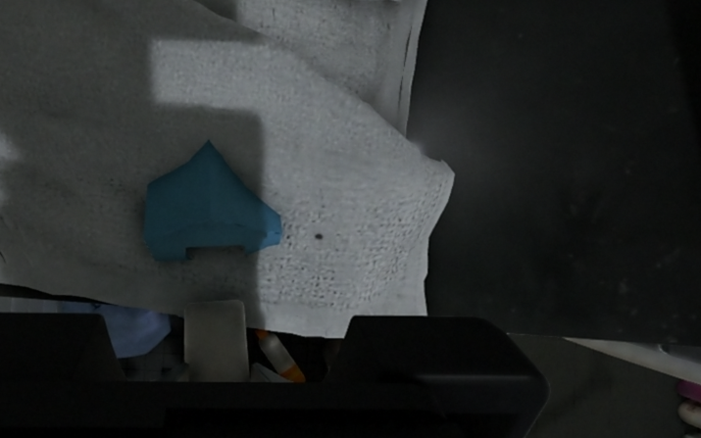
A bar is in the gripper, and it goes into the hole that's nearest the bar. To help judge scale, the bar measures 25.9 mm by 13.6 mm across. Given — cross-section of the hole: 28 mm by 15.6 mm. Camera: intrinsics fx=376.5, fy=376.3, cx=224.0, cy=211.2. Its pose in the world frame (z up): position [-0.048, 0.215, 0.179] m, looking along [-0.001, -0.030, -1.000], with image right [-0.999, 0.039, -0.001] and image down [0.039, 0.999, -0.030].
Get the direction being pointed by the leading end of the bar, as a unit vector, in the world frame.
[0.02, -0.88, -0.48]

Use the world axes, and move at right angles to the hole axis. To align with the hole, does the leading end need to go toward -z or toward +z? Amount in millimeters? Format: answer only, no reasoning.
5.7 mm +z

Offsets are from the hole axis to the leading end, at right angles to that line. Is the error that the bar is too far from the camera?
Yes

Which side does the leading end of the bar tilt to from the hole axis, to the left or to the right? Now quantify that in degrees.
1° left

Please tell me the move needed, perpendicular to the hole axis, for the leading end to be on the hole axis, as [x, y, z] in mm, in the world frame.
[-0.7, -2.8, 5.7]

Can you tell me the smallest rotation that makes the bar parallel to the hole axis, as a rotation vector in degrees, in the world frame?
[-2, 1, -1]

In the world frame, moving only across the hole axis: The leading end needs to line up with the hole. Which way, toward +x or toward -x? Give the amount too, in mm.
0.7 mm -x

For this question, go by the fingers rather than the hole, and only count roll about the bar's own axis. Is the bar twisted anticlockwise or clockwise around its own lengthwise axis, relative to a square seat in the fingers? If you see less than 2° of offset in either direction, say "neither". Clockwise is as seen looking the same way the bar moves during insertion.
anticlockwise
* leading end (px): (214, 303)
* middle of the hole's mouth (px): (214, 252)
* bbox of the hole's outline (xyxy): [181, 244, 245, 260]
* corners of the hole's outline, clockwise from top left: (181, 247), (245, 244), (245, 257), (186, 260)
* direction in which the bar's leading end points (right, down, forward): [-0.06, -0.86, 0.50]
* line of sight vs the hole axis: 68°
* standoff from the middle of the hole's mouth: 21.7 mm
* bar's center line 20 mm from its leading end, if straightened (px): (215, 351)
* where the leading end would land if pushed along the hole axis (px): (213, 257)
